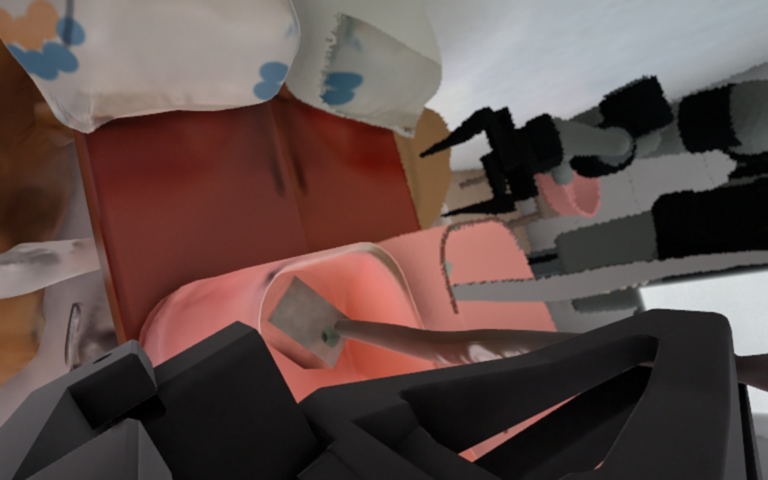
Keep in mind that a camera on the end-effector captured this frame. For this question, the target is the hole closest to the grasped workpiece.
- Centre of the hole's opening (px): (330, 335)
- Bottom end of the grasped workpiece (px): (341, 327)
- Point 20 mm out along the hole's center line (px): (355, 333)
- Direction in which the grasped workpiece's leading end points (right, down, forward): [-0.52, 0.09, 0.85]
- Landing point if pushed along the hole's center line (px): (333, 328)
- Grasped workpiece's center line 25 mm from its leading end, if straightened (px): (375, 322)
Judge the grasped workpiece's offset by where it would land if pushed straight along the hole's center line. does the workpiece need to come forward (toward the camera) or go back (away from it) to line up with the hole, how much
forward, 2.0 mm
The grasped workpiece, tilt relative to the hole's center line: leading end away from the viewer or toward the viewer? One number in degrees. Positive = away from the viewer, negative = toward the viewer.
+10
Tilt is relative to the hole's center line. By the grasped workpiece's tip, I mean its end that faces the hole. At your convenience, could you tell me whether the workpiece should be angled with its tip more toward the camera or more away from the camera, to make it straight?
Toward
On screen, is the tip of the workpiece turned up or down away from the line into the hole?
up
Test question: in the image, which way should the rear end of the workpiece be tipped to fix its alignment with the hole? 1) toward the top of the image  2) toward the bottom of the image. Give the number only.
1
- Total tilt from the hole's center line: 13°
